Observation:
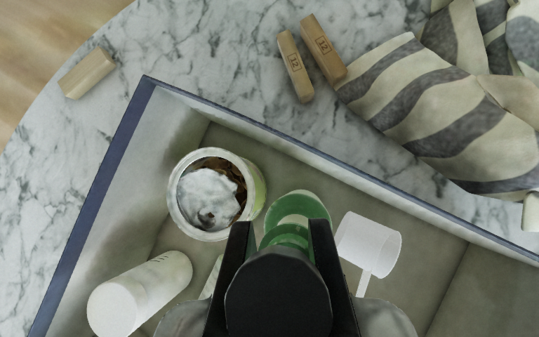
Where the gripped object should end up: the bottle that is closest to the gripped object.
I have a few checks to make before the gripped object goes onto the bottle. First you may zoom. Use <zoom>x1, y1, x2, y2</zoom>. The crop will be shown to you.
<zoom>180, 147, 370, 337</zoom>
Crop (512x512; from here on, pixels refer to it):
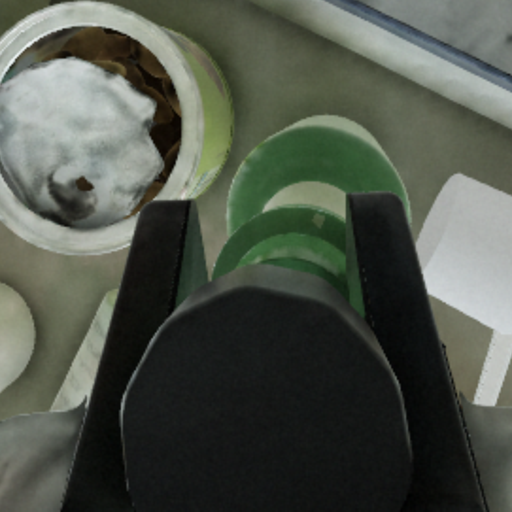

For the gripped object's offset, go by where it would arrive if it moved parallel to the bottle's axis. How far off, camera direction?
3 mm too close to the camera.

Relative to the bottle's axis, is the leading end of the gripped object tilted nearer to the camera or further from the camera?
further

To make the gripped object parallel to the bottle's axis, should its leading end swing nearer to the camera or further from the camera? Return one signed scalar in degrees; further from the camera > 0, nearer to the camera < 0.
-7

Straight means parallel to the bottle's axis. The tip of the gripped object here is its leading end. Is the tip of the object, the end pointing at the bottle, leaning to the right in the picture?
No

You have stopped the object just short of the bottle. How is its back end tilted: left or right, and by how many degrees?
Right, 2°

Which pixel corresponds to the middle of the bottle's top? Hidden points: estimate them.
[288, 334]

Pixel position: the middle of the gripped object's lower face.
[270, 382]

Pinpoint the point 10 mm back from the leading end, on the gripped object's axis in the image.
[263, 421]

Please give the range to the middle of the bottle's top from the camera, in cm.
9.2 cm

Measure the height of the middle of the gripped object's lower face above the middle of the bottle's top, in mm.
22 mm

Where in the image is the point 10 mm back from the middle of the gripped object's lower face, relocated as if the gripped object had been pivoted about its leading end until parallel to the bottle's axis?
[255, 435]

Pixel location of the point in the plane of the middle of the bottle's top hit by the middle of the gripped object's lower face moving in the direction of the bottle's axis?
[290, 308]
